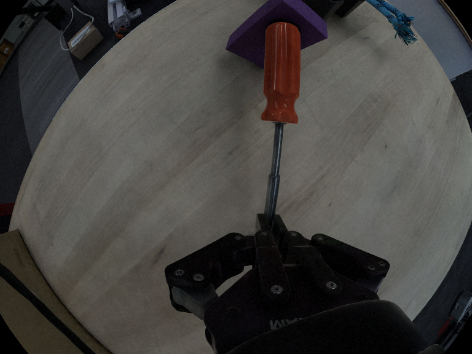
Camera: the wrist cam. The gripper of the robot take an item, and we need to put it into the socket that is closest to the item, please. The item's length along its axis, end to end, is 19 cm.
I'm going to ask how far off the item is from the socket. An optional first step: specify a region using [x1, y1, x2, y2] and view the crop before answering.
[180, 0, 380, 200]
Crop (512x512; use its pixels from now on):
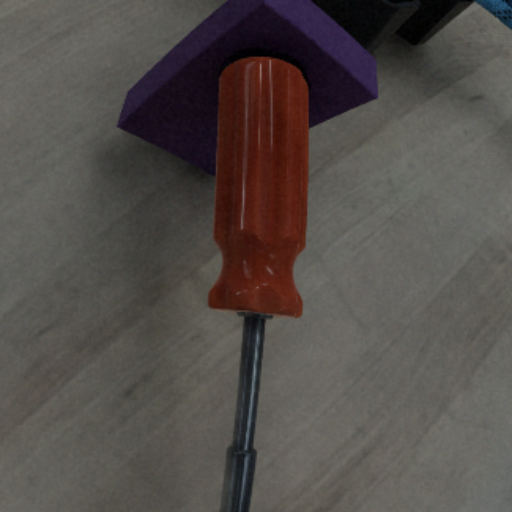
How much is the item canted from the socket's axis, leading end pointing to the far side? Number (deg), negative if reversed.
-16
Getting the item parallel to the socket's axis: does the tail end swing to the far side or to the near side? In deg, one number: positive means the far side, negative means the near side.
-16
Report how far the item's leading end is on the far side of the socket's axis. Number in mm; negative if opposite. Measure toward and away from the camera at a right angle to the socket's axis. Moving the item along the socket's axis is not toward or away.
-8
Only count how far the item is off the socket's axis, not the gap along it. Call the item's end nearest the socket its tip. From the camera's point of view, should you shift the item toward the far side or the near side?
The far side
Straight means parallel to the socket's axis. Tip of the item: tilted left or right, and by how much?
Left by 6°
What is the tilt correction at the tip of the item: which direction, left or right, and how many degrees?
Right, 6°
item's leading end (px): [263, 72]
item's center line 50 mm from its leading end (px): [261, 205]
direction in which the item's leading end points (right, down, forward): [0.06, -0.96, -0.26]
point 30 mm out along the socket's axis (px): [256, 139]
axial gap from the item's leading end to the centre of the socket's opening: 4 mm
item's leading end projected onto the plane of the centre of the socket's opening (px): [264, 65]
